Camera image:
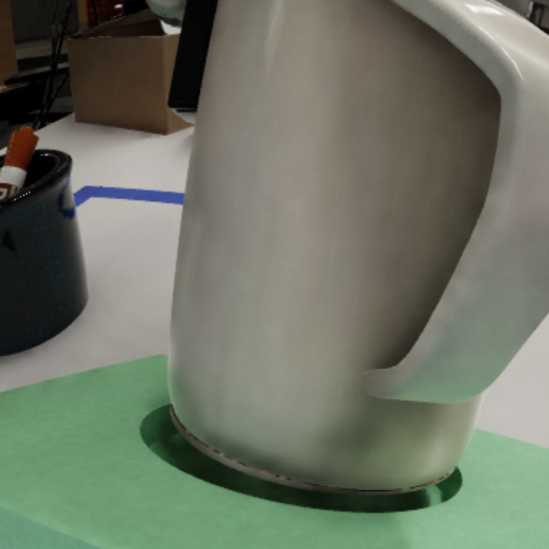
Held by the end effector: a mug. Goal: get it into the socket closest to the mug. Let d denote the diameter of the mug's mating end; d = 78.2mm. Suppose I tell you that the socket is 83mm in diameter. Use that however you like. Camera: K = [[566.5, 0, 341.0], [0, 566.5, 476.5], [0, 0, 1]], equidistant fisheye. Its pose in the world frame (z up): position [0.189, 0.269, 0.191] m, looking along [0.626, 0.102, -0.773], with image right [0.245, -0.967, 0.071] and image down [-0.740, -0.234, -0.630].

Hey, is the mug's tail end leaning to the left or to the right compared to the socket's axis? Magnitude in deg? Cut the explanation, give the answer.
Left, 0.1°
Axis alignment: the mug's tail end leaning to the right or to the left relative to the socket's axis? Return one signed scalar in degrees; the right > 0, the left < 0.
-0.1
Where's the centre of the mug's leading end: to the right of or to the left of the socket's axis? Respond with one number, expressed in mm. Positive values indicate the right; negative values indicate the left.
2.5
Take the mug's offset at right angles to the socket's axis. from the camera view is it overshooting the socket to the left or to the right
to the right
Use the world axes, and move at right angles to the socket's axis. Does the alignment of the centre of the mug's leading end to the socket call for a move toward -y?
No
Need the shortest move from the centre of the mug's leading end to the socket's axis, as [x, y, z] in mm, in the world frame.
[-3.6, 1.8, 2.1]
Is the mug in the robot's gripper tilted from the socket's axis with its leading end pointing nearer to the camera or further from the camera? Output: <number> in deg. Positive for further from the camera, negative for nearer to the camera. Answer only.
6.7
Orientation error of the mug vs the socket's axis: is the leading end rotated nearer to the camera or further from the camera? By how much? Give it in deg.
Further, 6.7°
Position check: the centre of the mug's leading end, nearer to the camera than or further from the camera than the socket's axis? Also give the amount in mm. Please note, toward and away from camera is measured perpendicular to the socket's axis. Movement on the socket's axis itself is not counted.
Further, 3.8 mm
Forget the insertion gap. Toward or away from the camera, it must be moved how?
Toward the camera
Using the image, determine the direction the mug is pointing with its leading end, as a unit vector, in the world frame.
[-0.41, 0.02, -0.91]
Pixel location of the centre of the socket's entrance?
[304, 440]
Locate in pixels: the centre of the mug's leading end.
[317, 421]
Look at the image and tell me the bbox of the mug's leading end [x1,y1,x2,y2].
[170, 372, 458, 496]
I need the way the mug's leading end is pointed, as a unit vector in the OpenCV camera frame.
[-0.18, 0.87, 0.45]
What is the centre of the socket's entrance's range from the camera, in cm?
14.5 cm
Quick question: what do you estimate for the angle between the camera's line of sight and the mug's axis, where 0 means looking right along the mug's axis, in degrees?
68.2°
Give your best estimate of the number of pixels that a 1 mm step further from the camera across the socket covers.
1.2
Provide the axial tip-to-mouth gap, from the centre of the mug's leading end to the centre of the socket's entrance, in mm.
4.6 mm
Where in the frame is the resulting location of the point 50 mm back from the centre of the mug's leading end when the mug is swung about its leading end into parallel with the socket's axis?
[354, 229]
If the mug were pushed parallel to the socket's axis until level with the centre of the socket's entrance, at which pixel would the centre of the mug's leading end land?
[314, 438]
